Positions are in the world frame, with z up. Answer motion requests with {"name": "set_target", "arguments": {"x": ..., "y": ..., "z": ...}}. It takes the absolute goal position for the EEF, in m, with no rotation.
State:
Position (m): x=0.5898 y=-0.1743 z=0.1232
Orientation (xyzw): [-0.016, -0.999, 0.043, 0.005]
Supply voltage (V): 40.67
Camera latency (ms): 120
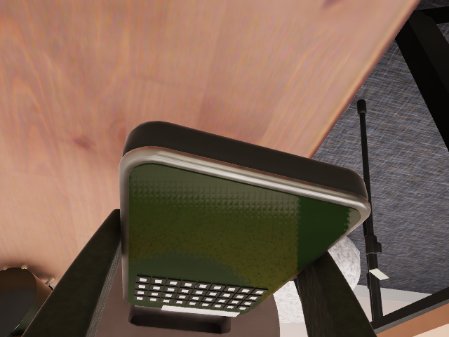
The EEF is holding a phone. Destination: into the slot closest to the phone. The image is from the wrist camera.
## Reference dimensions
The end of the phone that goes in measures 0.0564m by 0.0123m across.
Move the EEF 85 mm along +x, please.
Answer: {"name": "set_target", "arguments": {"x": 0.6748, "y": -0.1743, "z": 0.1232}}
